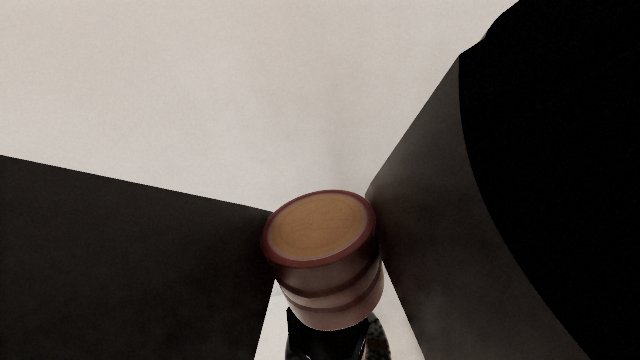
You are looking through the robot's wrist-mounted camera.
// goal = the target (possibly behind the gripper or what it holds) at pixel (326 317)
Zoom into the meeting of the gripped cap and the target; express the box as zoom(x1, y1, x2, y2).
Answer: zoom(220, 160, 420, 360)
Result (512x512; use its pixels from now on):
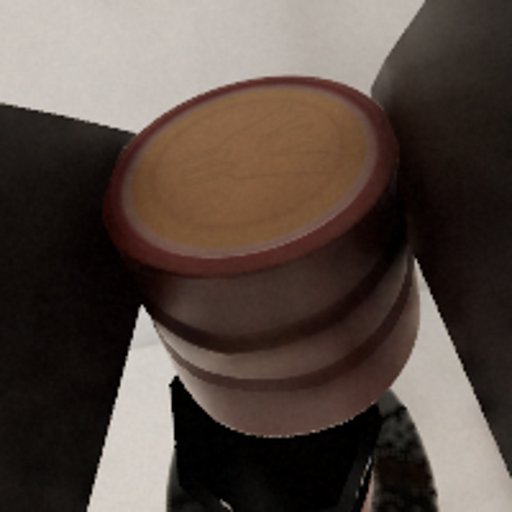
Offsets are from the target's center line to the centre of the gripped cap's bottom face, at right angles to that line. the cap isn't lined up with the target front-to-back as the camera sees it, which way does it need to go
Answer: forward, toward the camera
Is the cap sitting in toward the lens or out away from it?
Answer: out
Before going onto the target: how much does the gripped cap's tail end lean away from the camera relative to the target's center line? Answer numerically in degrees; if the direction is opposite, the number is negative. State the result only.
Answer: 19
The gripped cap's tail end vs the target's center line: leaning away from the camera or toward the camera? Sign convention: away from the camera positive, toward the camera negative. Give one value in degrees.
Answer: 19
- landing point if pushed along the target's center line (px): (294, 325)
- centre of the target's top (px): (272, 402)
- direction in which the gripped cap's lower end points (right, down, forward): [0.23, 0.87, 0.43]
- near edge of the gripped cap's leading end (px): (322, 440)
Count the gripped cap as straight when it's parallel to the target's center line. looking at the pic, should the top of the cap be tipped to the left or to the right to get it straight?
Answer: right
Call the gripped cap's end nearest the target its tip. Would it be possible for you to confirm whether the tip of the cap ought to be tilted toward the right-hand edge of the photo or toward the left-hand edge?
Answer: It ought to be tilted toward the left-hand edge.
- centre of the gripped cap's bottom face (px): (291, 304)
